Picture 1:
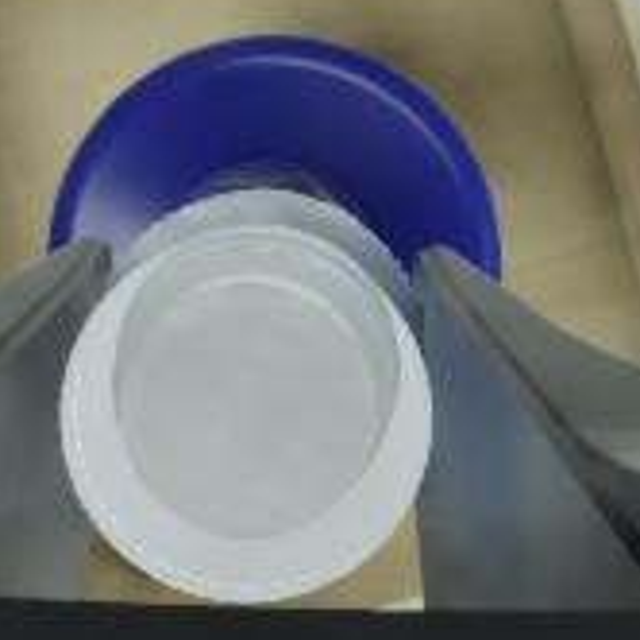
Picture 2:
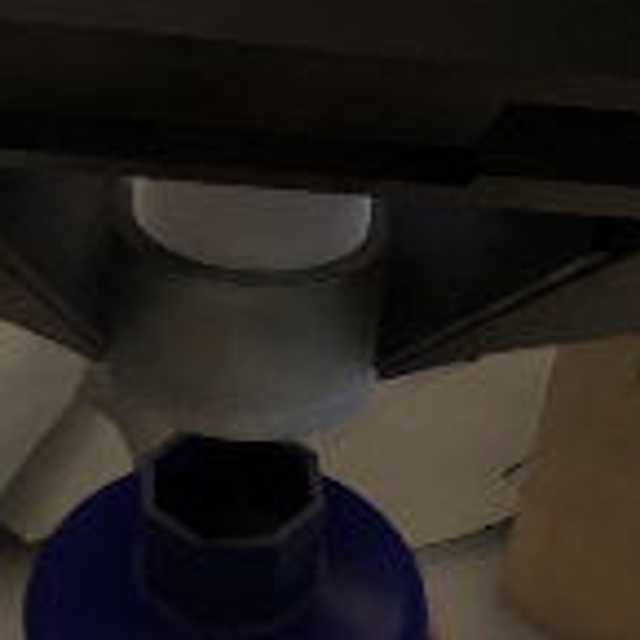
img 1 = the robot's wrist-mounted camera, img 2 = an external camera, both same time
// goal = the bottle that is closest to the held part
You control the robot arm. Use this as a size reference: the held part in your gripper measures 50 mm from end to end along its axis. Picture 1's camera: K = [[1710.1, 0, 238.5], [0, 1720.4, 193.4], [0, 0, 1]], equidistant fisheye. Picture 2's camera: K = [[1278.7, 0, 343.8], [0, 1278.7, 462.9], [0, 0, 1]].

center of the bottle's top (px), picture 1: (264, 289)
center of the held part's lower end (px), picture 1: (261, 350)
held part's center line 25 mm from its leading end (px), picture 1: (254, 379)
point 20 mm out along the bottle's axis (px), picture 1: (255, 317)
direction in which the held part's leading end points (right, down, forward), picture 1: [0.03, 0.01, 1.00]
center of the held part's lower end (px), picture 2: (242, 359)
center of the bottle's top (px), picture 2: (232, 480)
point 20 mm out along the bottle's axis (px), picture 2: (237, 341)
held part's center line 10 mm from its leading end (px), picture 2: (248, 274)
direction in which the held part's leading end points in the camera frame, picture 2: [-0.10, 0.78, 0.62]
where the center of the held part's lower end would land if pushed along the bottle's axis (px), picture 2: (236, 498)
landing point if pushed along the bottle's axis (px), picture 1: (270, 319)
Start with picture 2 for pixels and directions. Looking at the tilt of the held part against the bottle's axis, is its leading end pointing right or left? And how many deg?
1° left
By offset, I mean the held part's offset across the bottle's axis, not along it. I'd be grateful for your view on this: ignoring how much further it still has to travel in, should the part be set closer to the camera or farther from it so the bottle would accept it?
farther
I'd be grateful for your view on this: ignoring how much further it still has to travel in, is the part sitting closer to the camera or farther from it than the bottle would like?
closer
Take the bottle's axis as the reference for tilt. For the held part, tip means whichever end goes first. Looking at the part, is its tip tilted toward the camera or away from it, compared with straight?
toward
